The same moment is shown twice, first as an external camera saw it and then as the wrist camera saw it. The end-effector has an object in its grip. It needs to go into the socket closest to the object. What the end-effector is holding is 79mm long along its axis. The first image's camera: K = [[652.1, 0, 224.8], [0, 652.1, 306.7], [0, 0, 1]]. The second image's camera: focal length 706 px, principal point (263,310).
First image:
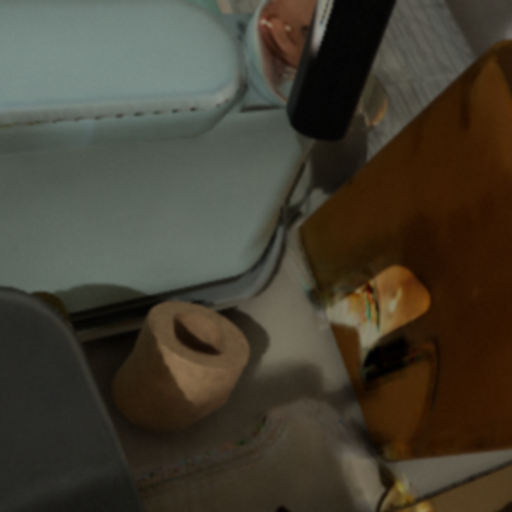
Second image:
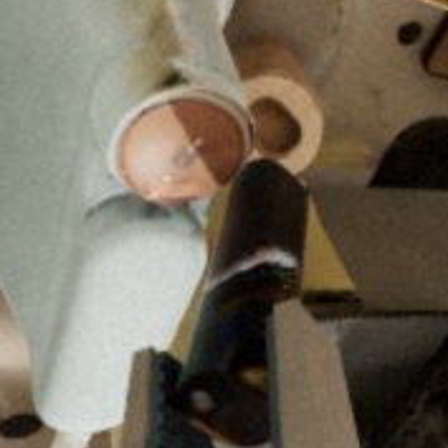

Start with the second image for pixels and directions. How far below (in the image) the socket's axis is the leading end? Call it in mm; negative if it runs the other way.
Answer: 2

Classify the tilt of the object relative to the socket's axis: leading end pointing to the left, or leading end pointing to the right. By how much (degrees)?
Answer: 1 degree right

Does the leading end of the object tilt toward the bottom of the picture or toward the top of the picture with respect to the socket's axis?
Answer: Up

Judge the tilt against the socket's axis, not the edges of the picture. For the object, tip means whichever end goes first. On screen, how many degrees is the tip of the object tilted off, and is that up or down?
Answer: 15°, up

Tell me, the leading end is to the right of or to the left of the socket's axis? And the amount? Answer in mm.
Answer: 7 mm right
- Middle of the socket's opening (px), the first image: (199,333)
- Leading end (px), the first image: (315,123)
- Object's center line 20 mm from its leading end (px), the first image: (338,53)
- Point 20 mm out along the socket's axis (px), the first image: (221,285)
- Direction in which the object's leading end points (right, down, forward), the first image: [-0.20, 0.72, 0.66]
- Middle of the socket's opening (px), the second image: (270,128)
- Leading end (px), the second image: (270,191)
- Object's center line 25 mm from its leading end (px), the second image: (261,245)
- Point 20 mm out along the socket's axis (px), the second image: (265,139)
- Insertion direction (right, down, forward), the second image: [0.09, -0.41, 0.91]
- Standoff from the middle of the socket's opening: 80 mm
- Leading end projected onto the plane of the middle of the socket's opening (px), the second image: (288,133)
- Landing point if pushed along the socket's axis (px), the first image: (211,345)

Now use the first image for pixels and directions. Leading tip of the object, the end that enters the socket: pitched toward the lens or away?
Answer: Away

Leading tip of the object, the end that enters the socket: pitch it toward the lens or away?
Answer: Toward the lens
